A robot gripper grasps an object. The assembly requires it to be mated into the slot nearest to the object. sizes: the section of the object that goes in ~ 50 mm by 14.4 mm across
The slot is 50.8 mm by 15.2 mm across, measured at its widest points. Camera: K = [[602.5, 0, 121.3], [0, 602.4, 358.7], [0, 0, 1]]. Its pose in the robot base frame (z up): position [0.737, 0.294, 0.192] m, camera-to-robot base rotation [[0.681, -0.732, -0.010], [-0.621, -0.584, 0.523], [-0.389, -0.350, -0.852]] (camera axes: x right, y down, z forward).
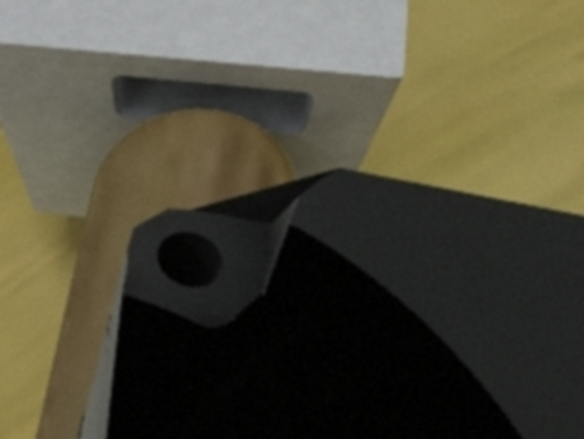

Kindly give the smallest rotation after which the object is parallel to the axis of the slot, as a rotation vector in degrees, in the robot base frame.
[0, 0, 0]

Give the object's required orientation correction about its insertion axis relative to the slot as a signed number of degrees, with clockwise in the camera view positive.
2°

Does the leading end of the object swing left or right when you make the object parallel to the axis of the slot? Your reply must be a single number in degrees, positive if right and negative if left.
0

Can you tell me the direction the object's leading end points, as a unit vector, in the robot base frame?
[0.80, 0.59, 0.00]

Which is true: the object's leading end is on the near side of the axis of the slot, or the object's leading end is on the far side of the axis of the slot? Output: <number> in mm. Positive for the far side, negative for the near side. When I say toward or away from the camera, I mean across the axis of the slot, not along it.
3.9

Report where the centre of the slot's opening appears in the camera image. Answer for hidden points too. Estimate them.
(209, 105)

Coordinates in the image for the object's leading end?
(206, 123)

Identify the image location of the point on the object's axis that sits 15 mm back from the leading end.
(198, 171)

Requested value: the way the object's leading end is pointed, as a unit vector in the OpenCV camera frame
[0.18, -0.94, 0.30]

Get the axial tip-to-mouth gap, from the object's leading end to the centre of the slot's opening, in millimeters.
2.3 mm

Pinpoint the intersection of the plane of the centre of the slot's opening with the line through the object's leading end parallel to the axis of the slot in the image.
(207, 116)

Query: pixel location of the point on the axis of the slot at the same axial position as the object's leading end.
(208, 113)
